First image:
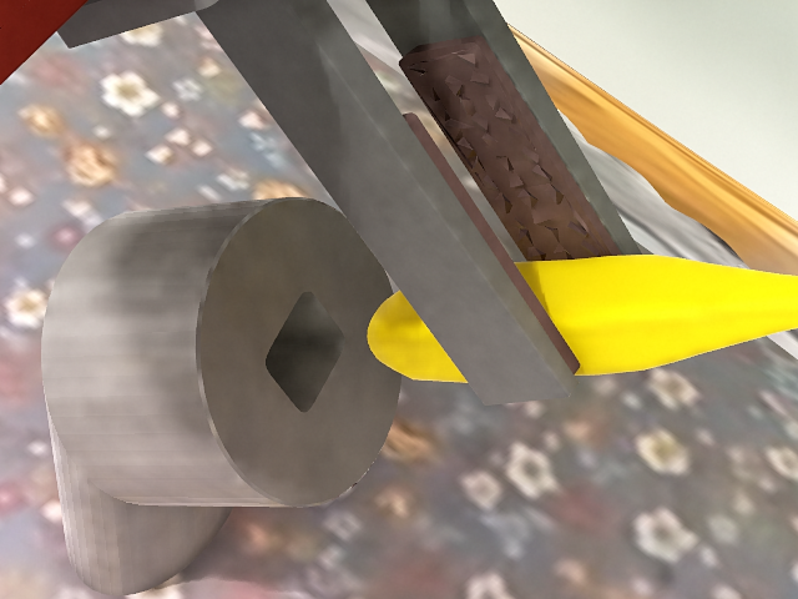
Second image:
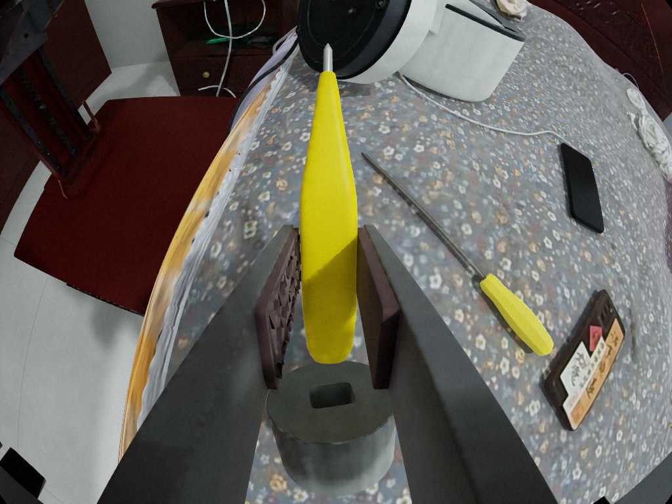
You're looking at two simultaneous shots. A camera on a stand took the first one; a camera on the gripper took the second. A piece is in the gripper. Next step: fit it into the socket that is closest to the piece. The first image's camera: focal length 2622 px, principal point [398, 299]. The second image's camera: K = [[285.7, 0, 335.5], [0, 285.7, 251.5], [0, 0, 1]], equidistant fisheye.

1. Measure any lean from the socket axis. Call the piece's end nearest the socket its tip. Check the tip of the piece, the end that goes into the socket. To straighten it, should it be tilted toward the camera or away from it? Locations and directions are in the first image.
Toward the camera
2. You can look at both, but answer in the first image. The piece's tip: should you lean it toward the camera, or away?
toward
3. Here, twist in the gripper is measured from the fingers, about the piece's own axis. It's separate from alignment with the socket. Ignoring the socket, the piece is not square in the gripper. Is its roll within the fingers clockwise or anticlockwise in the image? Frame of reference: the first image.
Anticlockwise
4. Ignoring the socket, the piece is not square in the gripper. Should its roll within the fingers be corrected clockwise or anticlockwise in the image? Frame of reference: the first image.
Clockwise
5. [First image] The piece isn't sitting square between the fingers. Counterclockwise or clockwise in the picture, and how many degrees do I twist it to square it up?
Clockwise, 2.8°
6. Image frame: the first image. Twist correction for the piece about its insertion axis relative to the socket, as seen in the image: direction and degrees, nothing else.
counterclockwise 5.9°
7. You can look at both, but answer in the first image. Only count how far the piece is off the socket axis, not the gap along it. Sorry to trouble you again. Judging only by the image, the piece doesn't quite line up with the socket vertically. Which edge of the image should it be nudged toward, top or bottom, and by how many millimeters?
Bottom, 3.4 mm
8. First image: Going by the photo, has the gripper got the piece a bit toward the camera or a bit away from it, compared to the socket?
A bit toward the camera, 4.1 mm.
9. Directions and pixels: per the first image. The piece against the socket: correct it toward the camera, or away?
away
